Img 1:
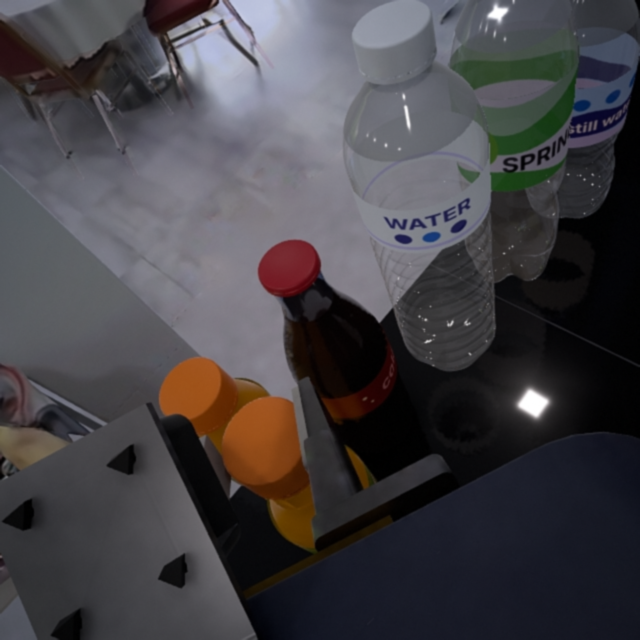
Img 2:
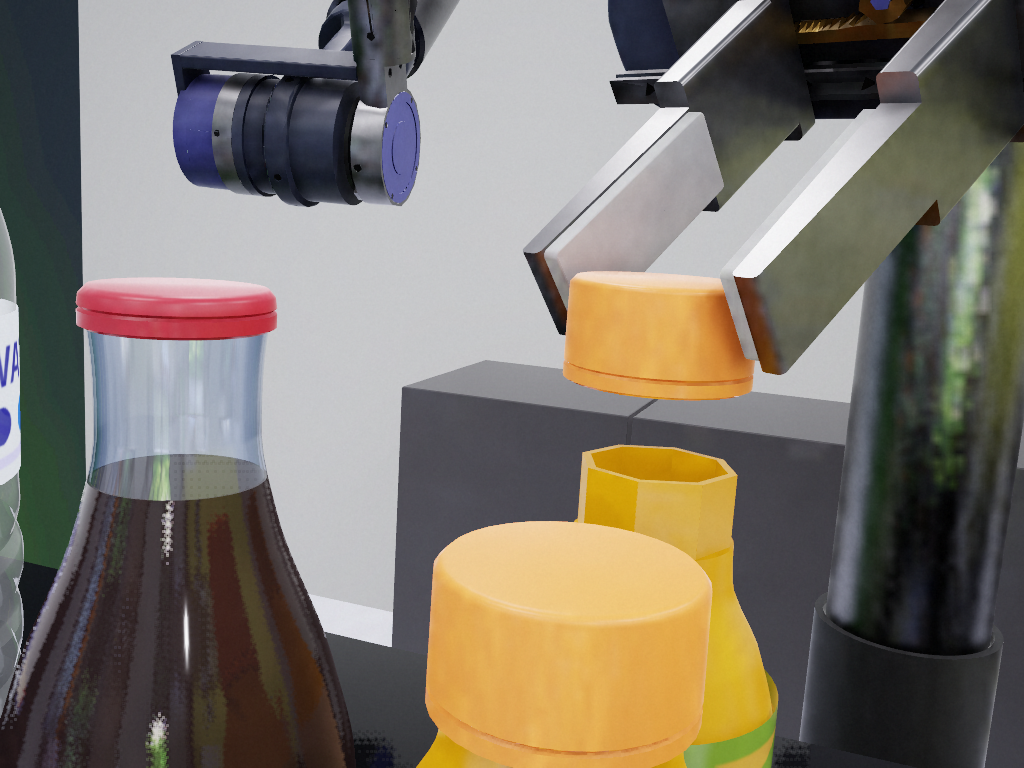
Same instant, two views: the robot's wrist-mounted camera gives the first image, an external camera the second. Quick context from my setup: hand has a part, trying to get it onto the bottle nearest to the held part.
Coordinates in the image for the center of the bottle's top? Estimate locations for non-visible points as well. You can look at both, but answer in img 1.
(286, 465)
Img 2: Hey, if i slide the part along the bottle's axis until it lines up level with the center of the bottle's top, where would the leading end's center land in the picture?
(649, 458)
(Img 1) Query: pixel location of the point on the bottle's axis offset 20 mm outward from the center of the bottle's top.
(267, 449)
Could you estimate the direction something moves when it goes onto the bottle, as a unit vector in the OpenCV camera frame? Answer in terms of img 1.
[0.30, 0.52, 0.80]
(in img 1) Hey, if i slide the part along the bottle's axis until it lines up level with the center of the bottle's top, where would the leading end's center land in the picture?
(294, 465)
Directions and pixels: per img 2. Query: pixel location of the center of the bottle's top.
(657, 463)
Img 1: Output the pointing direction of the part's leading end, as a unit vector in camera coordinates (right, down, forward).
[0.30, 0.52, 0.80]
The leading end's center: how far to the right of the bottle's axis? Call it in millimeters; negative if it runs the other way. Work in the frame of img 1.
+3.1
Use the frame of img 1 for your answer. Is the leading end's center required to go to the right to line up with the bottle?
no
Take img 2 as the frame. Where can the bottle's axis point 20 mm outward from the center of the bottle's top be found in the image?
(667, 348)
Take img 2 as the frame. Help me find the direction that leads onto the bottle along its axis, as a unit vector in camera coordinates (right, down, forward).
[-0.06, 0.98, 0.18]
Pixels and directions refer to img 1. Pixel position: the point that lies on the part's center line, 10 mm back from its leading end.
(271, 445)
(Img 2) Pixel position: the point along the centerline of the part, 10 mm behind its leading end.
(661, 325)
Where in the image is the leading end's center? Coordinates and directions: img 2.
(656, 382)
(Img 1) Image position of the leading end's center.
(281, 454)
